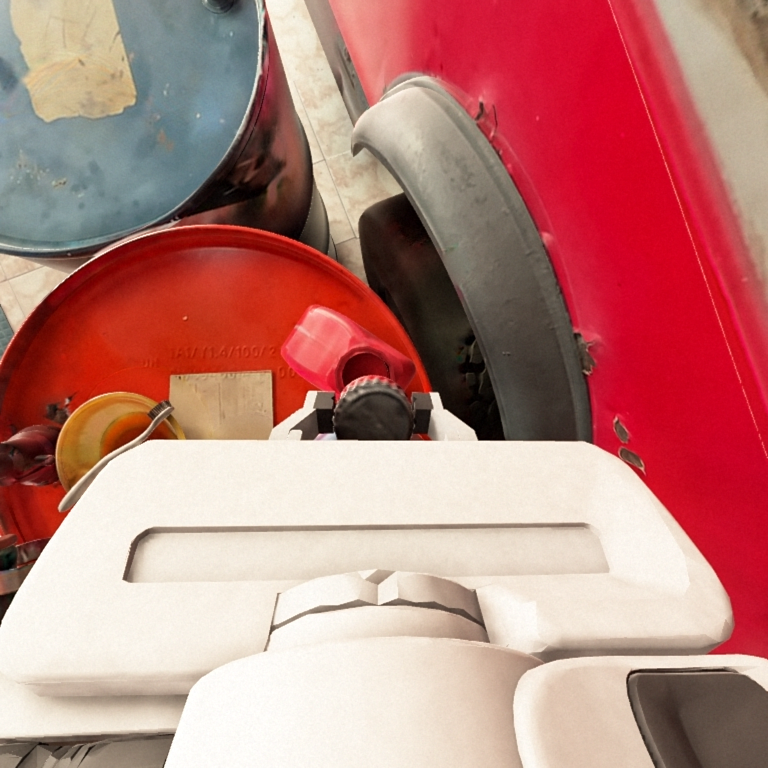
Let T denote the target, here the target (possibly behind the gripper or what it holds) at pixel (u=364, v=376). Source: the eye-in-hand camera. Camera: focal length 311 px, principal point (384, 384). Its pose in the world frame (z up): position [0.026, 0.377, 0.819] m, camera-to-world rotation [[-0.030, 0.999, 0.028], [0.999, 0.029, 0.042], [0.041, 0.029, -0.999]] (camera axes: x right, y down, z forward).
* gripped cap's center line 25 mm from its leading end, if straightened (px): (373, 419)

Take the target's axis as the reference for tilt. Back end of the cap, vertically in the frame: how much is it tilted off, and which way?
5°, down

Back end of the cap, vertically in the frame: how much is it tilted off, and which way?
5°, down

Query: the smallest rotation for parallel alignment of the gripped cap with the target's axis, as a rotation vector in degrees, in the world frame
[0, -5, 0]
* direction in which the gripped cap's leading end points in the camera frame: [-0.04, -0.12, 0.99]

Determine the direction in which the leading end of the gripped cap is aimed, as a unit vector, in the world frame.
[-0.09, 0.00, -1.00]

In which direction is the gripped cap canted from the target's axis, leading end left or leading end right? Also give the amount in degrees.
0°
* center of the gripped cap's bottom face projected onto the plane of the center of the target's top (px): (373, 410)

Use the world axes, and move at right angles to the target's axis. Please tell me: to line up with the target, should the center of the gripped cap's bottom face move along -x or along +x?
-x
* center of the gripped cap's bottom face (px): (373, 413)

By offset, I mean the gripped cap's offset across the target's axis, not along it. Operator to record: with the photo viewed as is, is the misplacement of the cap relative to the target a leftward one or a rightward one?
Rightward

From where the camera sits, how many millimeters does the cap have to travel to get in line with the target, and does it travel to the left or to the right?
5.5 mm, to the left

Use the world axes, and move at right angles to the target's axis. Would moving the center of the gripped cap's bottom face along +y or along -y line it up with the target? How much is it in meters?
-y, 0.0062 m
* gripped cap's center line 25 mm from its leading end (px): (373, 423)

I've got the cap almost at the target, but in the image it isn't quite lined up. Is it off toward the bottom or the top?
bottom

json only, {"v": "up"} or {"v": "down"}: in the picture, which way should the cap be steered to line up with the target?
{"v": "up"}
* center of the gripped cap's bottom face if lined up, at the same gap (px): (364, 376)

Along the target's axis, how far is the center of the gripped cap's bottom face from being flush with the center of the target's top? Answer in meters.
Can't tell exactly from nearly end-on: probably 0.0120 to 0.0320 m. A look from the side would help.
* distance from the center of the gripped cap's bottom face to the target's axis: 0.0222 m
